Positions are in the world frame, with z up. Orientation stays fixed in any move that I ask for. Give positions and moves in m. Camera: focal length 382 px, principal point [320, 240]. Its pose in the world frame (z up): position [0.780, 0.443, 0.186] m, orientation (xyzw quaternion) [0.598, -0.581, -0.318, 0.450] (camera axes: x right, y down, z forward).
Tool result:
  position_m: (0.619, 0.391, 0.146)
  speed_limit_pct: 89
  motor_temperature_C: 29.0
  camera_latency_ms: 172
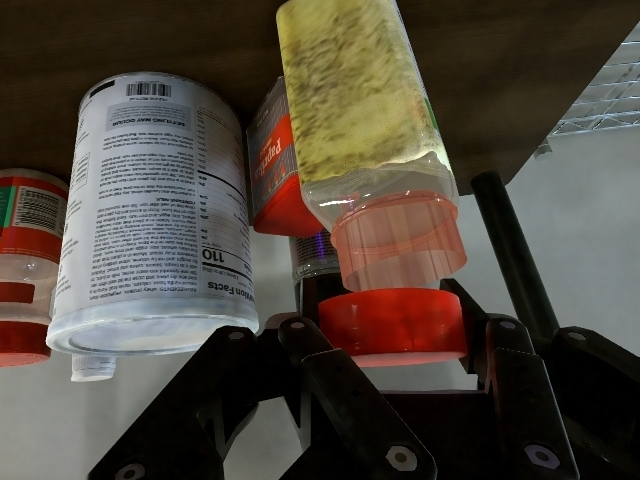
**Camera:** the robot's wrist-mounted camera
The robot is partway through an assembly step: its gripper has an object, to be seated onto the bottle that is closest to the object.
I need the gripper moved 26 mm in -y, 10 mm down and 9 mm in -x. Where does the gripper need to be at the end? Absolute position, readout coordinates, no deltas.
(0.610, 0.365, 0.136)
